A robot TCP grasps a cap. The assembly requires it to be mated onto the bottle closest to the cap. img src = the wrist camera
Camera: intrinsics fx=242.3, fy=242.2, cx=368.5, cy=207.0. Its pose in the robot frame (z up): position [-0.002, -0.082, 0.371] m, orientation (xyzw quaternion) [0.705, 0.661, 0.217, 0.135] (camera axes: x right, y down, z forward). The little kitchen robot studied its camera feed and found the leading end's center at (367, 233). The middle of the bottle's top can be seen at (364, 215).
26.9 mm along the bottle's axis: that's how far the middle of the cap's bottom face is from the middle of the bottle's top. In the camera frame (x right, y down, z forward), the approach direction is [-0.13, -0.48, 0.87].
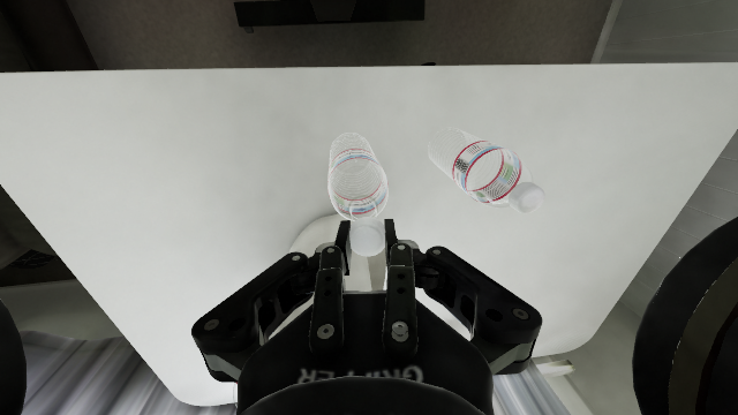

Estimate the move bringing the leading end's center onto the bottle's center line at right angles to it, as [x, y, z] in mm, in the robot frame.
[0.0, 0.5, 0.0]
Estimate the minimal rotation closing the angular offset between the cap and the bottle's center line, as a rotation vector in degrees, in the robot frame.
[-7, 4, 0]
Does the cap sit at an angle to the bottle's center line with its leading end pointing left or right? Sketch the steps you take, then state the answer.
Leading end at (367, 233)
10 mm back along its center line: (367, 240)
If it were straight, that would be at (369, 241)
The difference has a component of 1.5 px left
At about 1.39 px/mm, that's 1.5 / 1.39 = 1.1 mm
Its tail end leans asin(1.1 / 10) = 6° that way, so its leading end points right
Answer: right
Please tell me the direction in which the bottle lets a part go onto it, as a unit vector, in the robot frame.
[0.00, 0.00, -1.00]
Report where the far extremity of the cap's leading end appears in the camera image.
(370, 248)
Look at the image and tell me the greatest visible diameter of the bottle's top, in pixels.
26
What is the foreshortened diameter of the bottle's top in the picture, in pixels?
22
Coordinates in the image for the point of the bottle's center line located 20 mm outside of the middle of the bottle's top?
(367, 228)
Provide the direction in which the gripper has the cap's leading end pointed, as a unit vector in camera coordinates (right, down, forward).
[0.00, -0.42, 0.91]
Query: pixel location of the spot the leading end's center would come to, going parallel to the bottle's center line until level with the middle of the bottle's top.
(363, 215)
